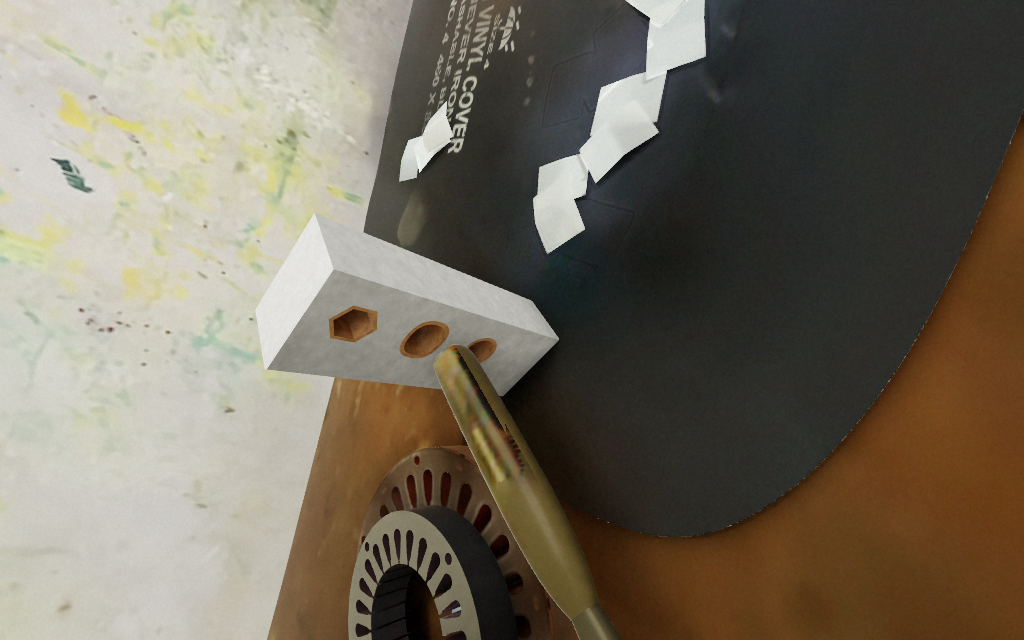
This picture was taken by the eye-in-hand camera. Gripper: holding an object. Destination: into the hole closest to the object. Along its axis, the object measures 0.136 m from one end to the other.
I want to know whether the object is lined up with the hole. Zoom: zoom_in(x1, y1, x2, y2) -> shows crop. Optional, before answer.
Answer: zoom_in(340, 220, 620, 500)
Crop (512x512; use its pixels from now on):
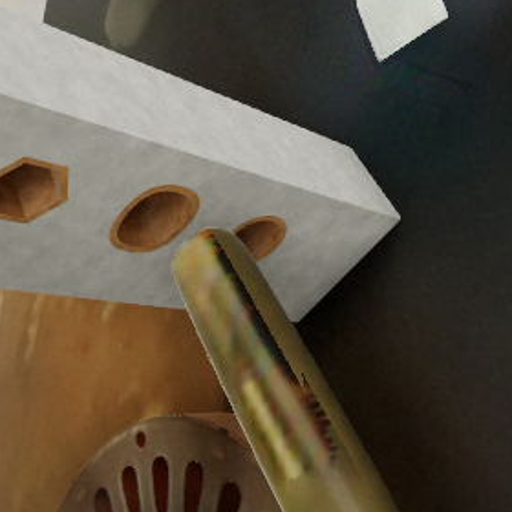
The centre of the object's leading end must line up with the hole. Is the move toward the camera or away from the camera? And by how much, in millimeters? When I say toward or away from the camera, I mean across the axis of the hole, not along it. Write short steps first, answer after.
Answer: Leading end at [200, 245], hole at [155, 219]
Gap along the axis ≈ 11.2 mm
Pushed straight in, it lands at [176, 197]
Its miss has a component of 11.4 px toward the camera
Scale that way ≈ 3.57 px/mm
Offset = 11.4 / 3.57 = 3.2 mm
So: 3.2 mm away
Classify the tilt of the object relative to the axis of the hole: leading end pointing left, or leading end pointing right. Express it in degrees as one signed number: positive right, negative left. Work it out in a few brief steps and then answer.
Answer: Leading end at [200, 245]
30 mm back along its center line: [280, 398]
If it were straight, that would be at [277, 400]
The difference has a component of 3.9 px right
At about 7.1 px/mm, that's 3.9 / 7.1 = 0.5 mm
Its tail end leans asin(0.5 / 30) = 1° that way, so its leading end points left
So: -1
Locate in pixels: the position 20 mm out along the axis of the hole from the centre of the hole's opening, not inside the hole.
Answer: [196, 309]
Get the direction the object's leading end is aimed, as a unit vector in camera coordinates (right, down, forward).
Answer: [-0.46, -0.69, 0.56]
